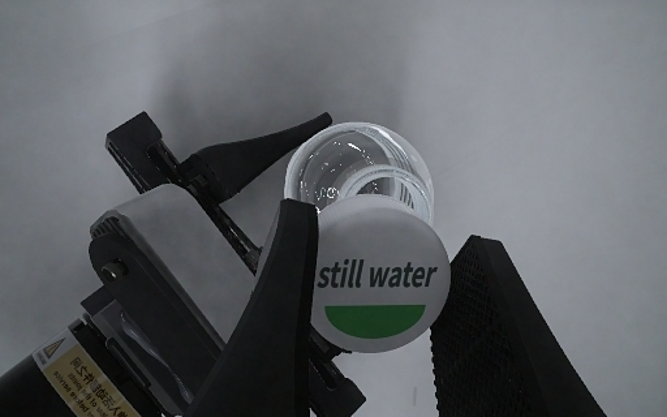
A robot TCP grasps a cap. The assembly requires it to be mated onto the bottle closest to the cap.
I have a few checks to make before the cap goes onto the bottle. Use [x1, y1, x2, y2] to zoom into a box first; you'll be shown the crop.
[200, 100, 470, 370]
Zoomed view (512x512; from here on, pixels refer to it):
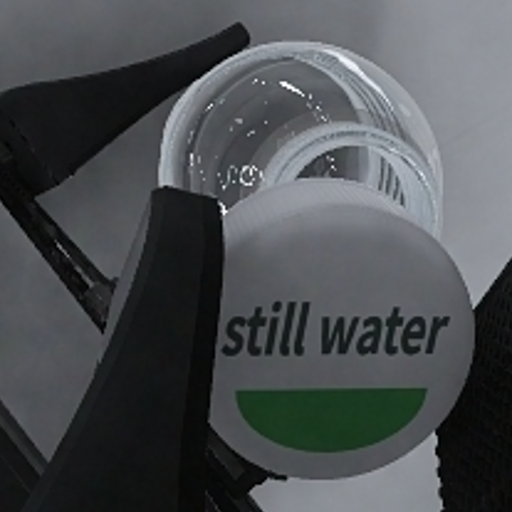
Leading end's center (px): (312, 310)
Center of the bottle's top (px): (357, 219)
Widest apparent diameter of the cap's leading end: 275 px
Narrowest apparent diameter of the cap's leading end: 254 px
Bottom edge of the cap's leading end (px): (307, 436)
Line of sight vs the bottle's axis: 11.2°
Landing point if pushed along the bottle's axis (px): (283, 264)
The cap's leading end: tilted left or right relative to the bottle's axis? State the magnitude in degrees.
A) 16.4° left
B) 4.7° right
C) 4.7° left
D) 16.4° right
C
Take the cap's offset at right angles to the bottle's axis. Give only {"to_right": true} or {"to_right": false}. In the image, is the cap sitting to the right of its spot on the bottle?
{"to_right": false}
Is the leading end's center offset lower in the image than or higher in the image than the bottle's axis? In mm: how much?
6 mm lower
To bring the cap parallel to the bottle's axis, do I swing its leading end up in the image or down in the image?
Down
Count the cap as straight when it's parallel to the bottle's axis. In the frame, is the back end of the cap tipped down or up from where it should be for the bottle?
down
